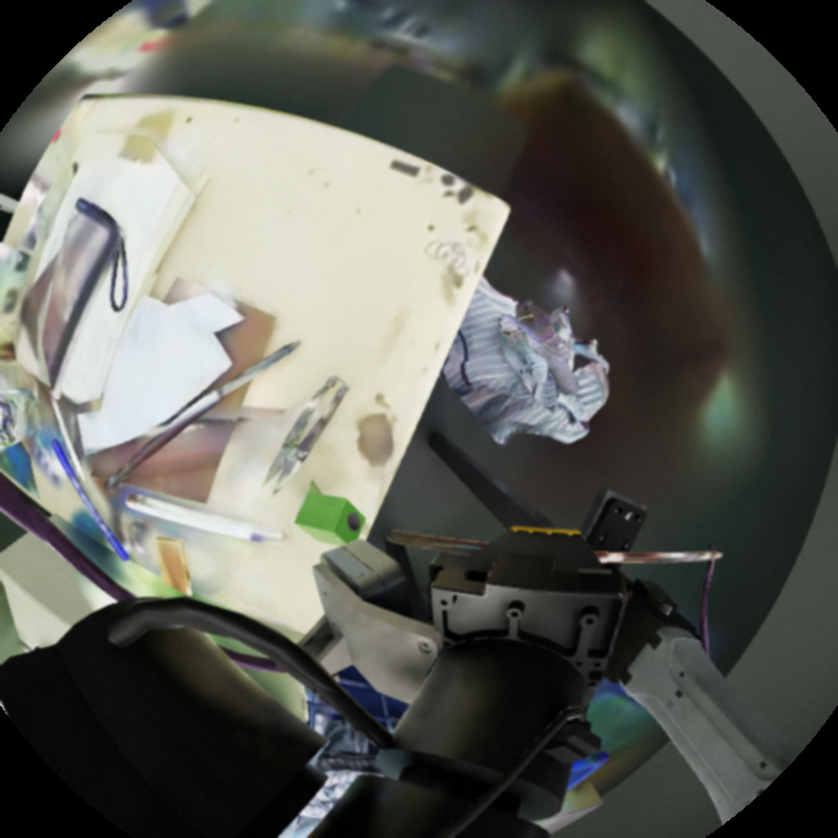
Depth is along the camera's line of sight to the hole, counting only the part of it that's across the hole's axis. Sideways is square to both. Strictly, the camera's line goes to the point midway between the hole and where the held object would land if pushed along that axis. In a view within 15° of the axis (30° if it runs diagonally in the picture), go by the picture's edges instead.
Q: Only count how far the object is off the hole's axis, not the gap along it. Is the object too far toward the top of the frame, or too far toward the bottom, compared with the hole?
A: Too far toward the bottom
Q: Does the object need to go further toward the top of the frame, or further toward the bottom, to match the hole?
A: Further toward the top
